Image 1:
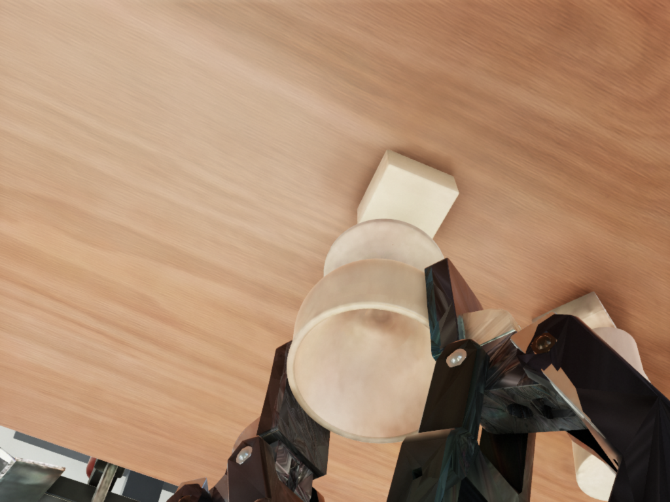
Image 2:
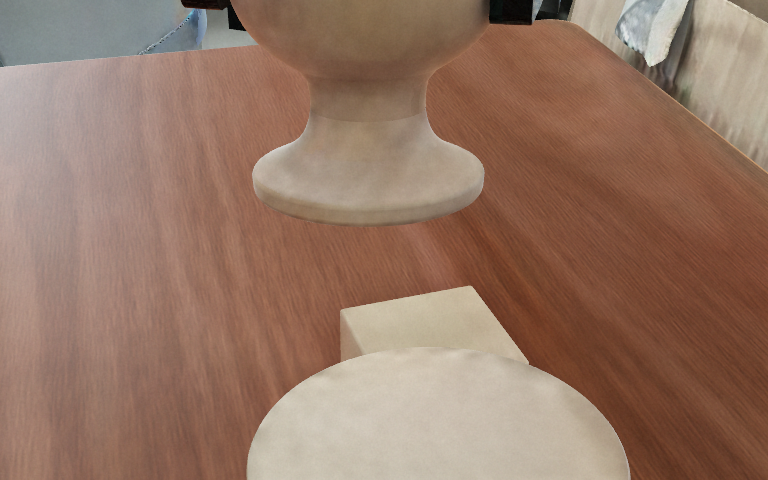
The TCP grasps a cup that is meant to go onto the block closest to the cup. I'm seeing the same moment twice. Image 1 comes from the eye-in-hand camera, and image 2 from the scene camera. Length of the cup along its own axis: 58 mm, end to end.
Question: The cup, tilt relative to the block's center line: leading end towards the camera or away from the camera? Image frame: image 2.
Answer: Towards
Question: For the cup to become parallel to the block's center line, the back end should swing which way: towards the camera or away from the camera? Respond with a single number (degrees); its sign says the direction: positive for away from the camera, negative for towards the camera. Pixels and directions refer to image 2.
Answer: -7
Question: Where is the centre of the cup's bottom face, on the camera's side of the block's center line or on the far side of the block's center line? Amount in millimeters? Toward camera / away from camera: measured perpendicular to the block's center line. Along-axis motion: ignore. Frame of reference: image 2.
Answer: 1.7 mm to the far side
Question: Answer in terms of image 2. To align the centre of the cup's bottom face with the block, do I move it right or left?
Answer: Right
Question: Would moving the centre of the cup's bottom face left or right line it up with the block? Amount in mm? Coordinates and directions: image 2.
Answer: 11.8 mm right
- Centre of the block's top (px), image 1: [407, 210]
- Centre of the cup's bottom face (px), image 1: [385, 272]
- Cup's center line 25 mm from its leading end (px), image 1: [380, 311]
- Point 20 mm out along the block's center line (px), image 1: [411, 237]
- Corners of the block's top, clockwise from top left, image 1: [388, 163], [460, 192], [424, 253], [356, 227]
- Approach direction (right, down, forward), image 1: [0.03, -0.53, 0.85]
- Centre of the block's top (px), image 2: [431, 333]
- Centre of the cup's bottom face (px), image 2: [368, 187]
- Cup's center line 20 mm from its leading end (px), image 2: [367, 79]
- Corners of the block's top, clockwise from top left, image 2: [337, 307], [472, 283], [532, 361], [383, 392]
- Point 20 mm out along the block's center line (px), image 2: [433, 243]
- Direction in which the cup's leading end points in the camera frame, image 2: [0.01, 0.93, 0.38]
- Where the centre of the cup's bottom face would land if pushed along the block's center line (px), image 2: [370, 328]
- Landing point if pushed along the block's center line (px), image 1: [382, 227]
